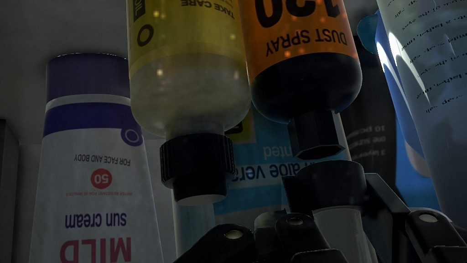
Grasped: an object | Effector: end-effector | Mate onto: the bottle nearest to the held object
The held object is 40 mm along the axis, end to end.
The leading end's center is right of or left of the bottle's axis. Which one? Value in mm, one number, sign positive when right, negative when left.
+2.0
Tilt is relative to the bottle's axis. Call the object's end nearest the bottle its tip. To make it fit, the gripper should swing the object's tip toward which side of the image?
Left
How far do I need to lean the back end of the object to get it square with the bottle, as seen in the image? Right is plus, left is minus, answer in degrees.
3°
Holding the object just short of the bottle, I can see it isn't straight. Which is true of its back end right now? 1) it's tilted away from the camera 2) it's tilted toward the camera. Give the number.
2
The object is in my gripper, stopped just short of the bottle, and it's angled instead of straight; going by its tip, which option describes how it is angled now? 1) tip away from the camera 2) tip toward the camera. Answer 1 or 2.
1
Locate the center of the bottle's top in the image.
(319, 153)
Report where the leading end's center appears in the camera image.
(328, 172)
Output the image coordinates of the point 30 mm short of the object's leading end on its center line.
(341, 250)
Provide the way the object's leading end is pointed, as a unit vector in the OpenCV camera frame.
[-0.04, -0.89, 0.46]
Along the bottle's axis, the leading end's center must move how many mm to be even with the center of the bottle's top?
8.2 mm
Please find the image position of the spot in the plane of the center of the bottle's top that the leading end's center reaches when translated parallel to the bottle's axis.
(324, 152)
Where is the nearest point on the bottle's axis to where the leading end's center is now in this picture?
(323, 172)
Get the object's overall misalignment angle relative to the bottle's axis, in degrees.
8°
